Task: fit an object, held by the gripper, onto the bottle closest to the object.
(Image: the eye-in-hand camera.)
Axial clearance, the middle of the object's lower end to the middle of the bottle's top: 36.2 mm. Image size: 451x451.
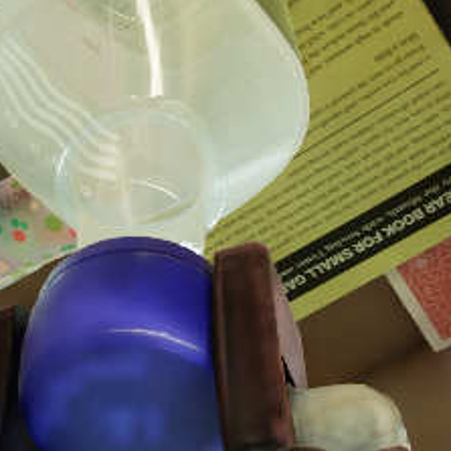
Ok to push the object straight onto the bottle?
No. Shift the object 13.7 mm farther from the camera. Then slide it straight on.

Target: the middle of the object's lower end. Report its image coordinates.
(137, 315)

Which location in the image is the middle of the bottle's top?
(141, 245)

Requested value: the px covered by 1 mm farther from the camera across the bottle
4.6

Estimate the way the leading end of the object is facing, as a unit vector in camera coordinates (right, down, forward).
[0.00, -0.63, 0.78]

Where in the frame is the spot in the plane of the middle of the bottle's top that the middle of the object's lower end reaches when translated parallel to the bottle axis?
(139, 179)

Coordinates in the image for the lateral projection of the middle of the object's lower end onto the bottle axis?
(139, 384)
